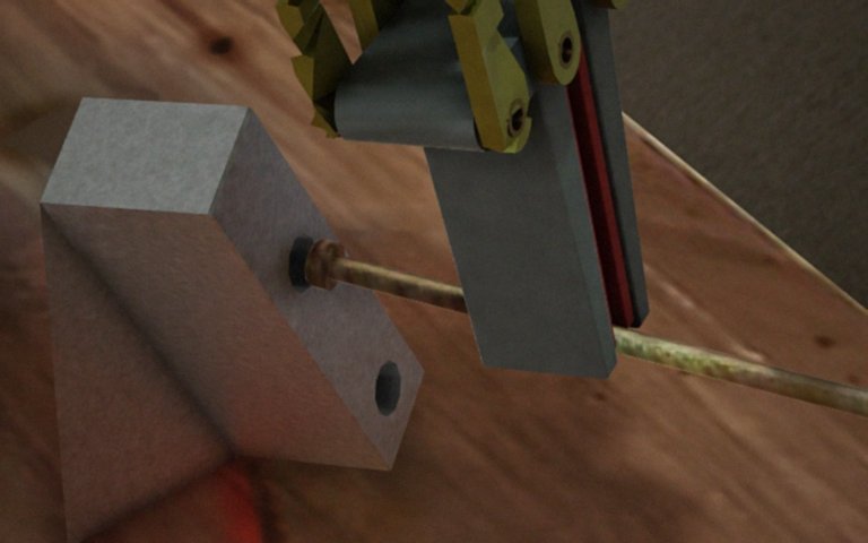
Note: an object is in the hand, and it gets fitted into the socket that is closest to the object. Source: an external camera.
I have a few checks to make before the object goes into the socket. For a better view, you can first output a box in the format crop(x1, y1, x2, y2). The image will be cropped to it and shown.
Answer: crop(240, 150, 480, 390)
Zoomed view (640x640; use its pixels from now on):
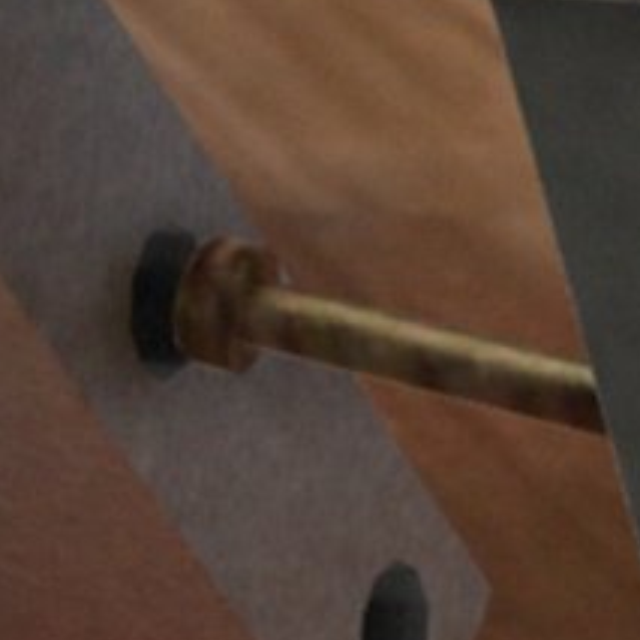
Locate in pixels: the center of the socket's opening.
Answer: (168, 300)
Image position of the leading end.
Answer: (196, 296)
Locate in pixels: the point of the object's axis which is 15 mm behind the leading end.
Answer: (405, 350)
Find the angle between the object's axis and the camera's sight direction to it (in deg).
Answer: 69
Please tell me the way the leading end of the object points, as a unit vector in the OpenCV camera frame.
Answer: [-0.91, -0.23, 0.33]
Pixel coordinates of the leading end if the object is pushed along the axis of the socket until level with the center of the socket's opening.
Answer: (169, 294)
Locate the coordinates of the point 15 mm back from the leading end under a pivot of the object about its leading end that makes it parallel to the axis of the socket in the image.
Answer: (401, 312)
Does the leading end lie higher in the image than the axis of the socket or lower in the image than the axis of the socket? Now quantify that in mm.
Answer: 0.4 mm higher
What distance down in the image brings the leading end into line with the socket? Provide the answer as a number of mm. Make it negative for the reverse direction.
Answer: 0.4
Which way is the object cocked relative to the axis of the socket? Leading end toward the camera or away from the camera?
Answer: Toward
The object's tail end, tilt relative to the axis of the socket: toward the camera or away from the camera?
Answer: Away
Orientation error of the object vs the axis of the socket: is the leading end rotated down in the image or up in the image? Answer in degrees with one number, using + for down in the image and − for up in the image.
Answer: -9
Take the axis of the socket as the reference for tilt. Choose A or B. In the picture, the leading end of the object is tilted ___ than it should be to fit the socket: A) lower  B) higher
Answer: B
